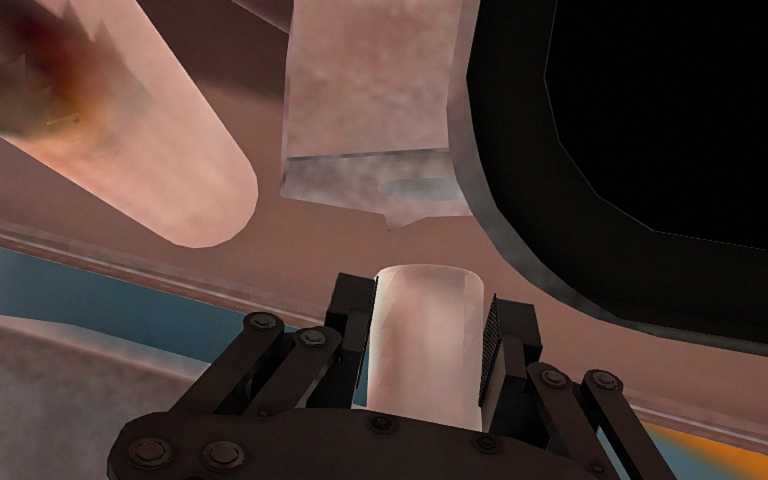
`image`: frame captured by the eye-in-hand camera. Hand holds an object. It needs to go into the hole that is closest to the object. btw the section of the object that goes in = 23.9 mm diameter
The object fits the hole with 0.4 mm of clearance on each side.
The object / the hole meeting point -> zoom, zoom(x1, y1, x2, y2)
zoom(270, 120, 610, 460)
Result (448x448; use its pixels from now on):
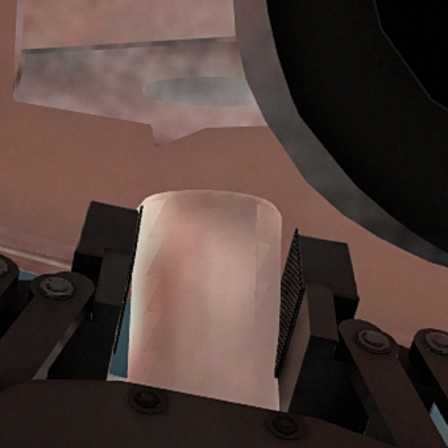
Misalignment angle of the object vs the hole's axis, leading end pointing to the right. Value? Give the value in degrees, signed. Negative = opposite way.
1
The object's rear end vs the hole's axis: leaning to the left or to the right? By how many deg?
Left, 1 degree
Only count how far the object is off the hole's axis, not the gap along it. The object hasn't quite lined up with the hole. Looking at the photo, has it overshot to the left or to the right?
It has overshot to the left.
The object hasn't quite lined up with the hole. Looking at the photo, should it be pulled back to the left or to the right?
It should be pulled back to the right.
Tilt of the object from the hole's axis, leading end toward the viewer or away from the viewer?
Away
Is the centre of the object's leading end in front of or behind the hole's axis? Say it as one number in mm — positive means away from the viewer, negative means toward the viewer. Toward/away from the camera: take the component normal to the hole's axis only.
0.1
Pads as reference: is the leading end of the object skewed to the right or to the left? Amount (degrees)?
Left, 7 degrees
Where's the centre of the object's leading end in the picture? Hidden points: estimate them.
(208, 205)
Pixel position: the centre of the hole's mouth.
(215, 92)
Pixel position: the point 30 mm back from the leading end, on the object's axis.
(201, 390)
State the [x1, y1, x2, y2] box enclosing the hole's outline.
[141, 76, 290, 106]
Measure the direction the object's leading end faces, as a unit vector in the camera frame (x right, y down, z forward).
[0.05, -0.96, 0.26]
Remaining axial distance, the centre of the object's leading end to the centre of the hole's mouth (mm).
19.1 mm
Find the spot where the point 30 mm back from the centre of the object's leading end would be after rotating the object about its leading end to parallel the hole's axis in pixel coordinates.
(203, 390)
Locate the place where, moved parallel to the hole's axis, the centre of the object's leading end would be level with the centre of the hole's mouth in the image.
(211, 92)
